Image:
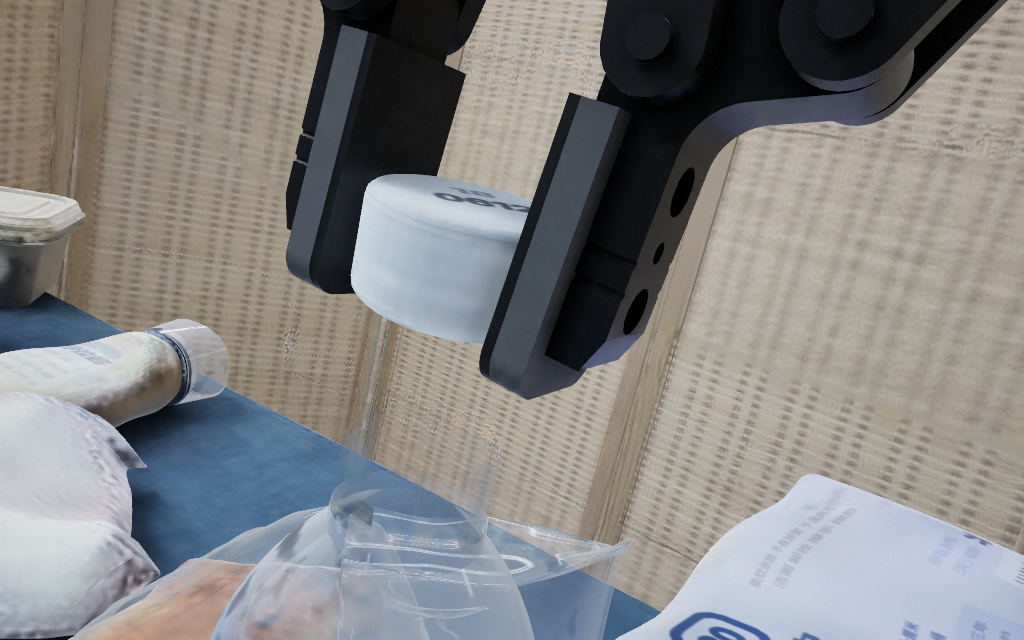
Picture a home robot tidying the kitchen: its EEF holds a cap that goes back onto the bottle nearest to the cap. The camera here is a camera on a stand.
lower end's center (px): [450, 302]
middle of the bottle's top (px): [424, 440]
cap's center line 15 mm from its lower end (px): [472, 208]
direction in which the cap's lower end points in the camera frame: [-0.24, 0.91, 0.35]
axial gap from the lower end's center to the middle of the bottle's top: 23.1 mm
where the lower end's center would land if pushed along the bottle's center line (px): [422, 440]
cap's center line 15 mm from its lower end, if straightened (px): [470, 205]
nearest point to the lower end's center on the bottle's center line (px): [452, 303]

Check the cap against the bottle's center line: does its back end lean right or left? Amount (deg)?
right, 1 degree

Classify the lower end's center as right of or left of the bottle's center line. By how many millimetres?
left, 0.3 mm

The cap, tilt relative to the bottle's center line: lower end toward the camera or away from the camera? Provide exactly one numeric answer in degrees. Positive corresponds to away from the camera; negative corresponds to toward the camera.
7

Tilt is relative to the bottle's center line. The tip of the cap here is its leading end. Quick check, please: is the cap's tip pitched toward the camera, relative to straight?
No

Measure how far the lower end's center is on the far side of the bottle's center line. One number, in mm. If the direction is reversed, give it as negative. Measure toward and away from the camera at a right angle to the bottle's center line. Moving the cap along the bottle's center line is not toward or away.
-0.2
